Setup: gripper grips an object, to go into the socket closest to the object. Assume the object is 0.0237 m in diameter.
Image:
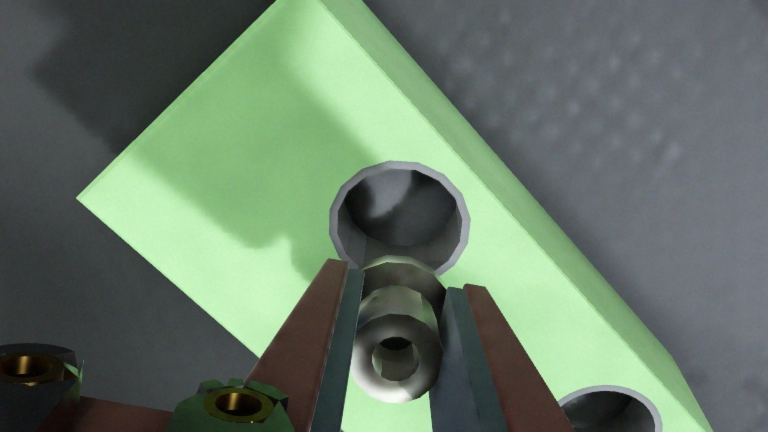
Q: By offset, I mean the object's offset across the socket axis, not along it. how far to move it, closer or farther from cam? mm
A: closer, 14 mm

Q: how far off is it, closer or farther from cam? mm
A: farther, 14 mm

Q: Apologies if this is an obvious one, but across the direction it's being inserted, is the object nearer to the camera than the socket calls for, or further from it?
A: further

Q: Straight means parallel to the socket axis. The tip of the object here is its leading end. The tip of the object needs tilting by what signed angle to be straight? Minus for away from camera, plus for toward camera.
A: +16°
